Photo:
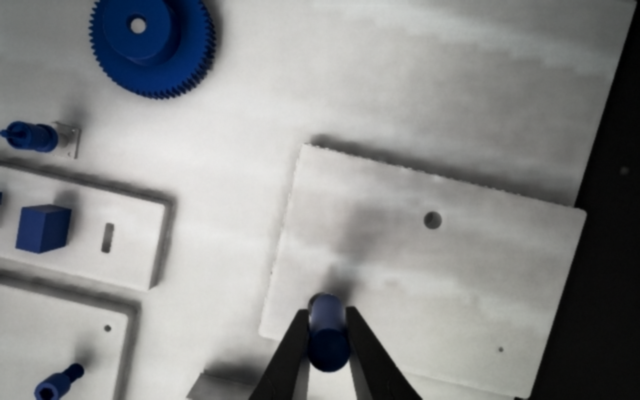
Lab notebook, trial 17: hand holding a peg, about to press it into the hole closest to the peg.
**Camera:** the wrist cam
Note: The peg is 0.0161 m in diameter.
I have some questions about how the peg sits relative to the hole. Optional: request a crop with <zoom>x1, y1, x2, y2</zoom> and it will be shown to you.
<zoom>230, 260, 370, 400</zoom>
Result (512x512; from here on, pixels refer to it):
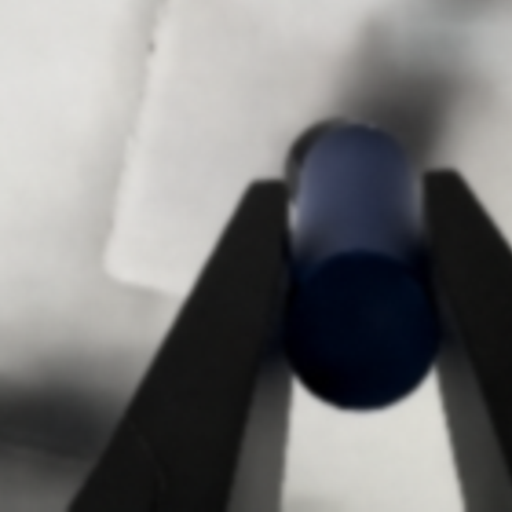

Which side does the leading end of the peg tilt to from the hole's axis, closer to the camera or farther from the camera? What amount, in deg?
Farther, 7 deg

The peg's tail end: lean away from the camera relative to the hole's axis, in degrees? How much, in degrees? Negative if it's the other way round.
-7

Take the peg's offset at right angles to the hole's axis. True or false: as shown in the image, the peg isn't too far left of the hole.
True

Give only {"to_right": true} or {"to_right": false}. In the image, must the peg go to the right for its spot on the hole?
{"to_right": false}

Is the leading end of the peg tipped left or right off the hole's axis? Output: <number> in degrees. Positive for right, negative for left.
0

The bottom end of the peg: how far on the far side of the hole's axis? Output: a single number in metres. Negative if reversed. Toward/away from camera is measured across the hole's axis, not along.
-0.0002
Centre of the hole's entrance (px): (343,174)
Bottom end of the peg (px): (357,180)
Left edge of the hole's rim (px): (284,173)
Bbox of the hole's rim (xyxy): [285, 118, 400, 230]
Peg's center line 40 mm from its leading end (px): (359,296)
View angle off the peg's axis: 17 deg
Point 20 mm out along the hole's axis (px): (341,240)
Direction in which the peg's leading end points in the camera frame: [0.02, 0.03, 1.00]
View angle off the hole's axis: 23 deg
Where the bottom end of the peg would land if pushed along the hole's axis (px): (357,173)
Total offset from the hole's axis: 0.0021 m
